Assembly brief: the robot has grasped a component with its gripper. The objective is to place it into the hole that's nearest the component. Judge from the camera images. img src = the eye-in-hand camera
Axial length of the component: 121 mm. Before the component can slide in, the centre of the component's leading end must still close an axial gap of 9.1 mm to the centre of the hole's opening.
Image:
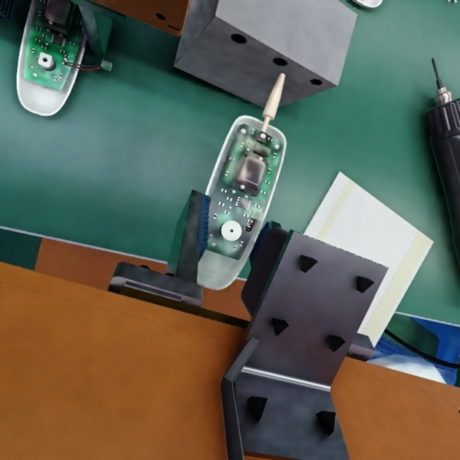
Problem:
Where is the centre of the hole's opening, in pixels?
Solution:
(280, 61)
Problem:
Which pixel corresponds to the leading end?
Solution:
(282, 74)
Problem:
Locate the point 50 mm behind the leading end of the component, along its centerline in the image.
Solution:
(252, 161)
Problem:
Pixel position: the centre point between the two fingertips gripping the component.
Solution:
(228, 225)
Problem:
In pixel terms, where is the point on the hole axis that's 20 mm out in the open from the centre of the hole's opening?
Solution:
(270, 97)
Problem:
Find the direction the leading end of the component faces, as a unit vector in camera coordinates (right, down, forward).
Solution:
[0.33, -0.94, 0.04]
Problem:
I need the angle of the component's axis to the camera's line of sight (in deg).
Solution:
60.1°
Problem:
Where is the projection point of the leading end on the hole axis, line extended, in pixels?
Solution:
(275, 78)
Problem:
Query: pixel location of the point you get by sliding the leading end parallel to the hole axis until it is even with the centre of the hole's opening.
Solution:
(287, 58)
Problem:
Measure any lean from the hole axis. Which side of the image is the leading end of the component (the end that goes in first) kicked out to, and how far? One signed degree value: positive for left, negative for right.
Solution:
-4.3°
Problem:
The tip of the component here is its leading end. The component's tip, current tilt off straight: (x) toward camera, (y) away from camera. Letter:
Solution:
y
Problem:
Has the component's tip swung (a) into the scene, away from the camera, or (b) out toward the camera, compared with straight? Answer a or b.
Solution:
a
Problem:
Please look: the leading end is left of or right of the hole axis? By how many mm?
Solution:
right, 3.1 mm
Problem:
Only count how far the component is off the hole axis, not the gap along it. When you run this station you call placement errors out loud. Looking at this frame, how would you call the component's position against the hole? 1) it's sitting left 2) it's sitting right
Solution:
2
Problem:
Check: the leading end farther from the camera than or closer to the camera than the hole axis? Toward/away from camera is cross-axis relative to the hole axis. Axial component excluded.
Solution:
closer
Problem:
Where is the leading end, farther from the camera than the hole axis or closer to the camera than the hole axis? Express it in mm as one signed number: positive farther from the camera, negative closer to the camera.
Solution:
-5.6
